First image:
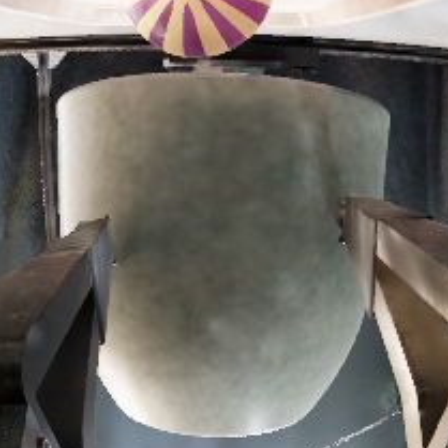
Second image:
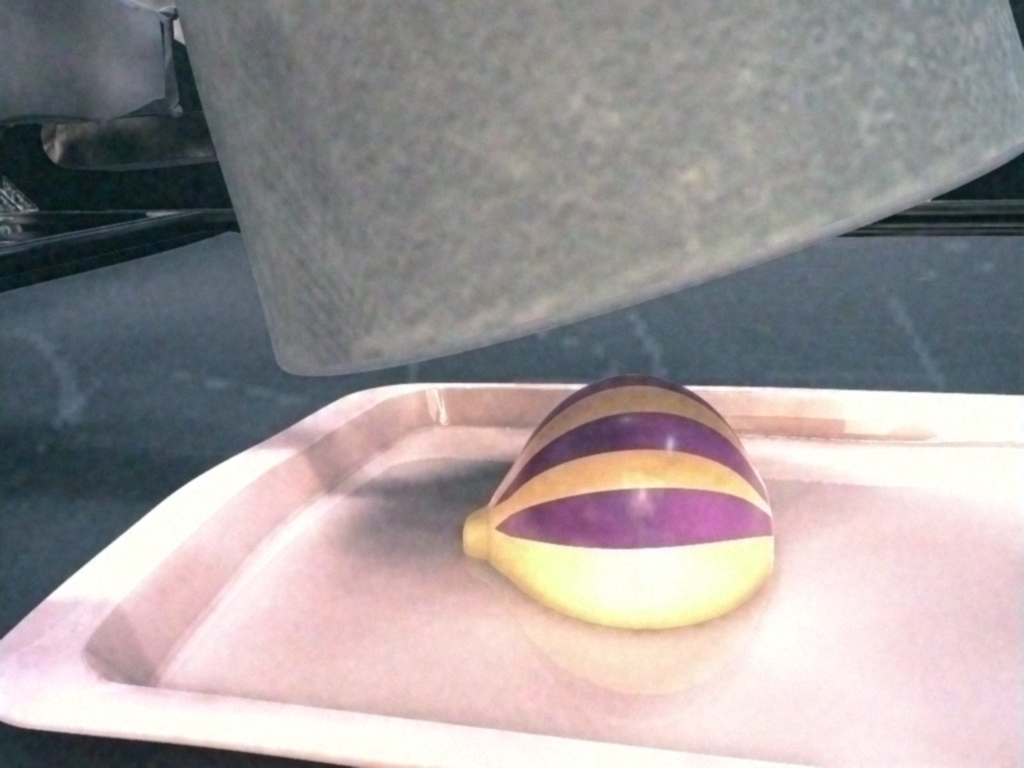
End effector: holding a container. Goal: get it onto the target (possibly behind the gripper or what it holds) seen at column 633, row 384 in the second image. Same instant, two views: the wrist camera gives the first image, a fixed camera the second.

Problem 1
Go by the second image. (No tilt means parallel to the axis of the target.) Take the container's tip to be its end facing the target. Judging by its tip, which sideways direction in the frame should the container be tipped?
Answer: Left

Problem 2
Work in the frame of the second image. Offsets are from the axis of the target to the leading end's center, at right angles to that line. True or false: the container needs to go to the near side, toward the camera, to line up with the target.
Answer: True

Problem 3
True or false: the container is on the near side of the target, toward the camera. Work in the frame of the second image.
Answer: False

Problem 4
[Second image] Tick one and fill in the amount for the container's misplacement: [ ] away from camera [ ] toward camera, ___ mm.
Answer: Away from camera, 11 mm
